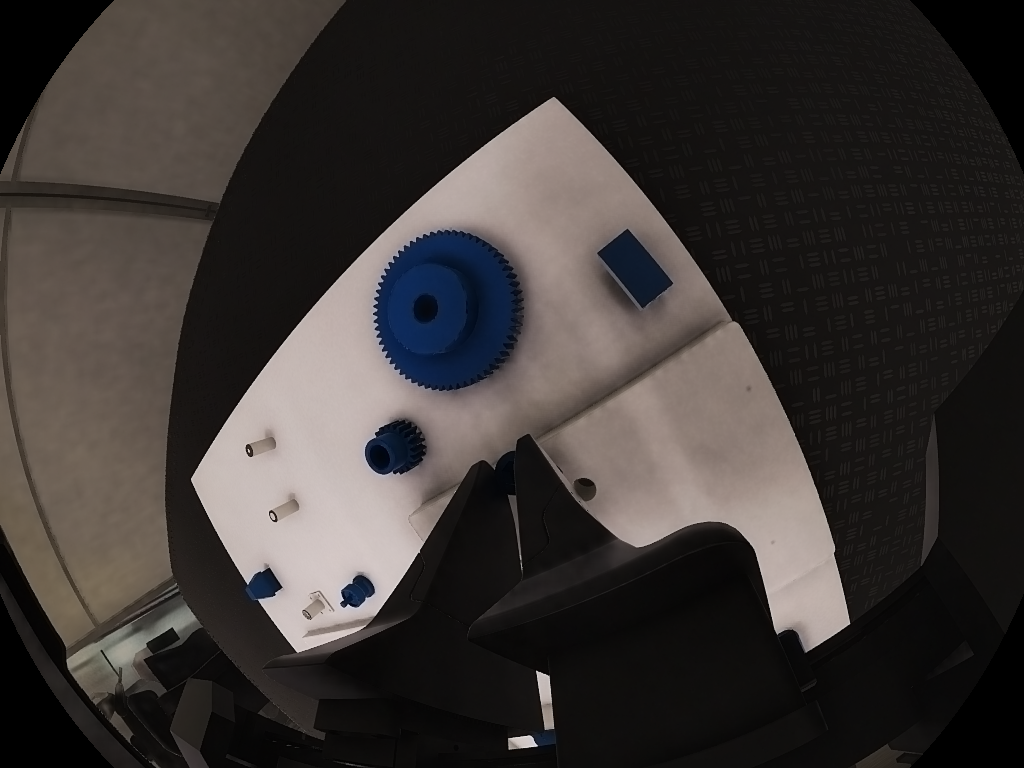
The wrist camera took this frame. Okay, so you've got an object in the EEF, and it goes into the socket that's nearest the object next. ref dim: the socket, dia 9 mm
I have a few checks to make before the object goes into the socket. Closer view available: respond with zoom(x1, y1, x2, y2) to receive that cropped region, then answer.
zoom(510, 420, 640, 550)
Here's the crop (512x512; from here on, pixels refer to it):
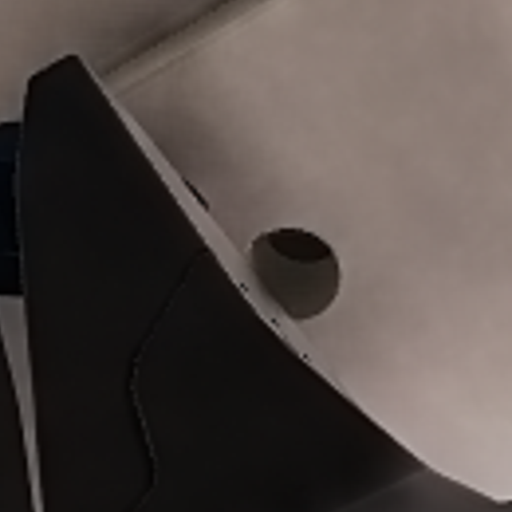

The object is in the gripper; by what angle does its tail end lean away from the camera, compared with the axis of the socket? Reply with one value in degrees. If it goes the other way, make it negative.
-17

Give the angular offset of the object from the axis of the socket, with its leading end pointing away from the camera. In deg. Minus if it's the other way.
+17

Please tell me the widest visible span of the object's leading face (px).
93 px

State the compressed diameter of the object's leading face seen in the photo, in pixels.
85 px

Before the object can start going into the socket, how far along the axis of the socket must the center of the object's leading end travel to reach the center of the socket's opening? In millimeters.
3 mm

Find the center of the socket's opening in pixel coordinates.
(289, 275)

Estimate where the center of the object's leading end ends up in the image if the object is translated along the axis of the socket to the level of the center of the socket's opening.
(174, 210)

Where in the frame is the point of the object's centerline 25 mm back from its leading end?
(32, 210)

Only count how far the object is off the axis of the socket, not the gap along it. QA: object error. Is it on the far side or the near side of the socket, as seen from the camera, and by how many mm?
Near side, 2 mm

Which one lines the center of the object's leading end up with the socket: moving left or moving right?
right

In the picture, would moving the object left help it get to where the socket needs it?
No

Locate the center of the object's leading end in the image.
(167, 223)

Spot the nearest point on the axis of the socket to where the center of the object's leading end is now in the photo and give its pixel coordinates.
(284, 291)
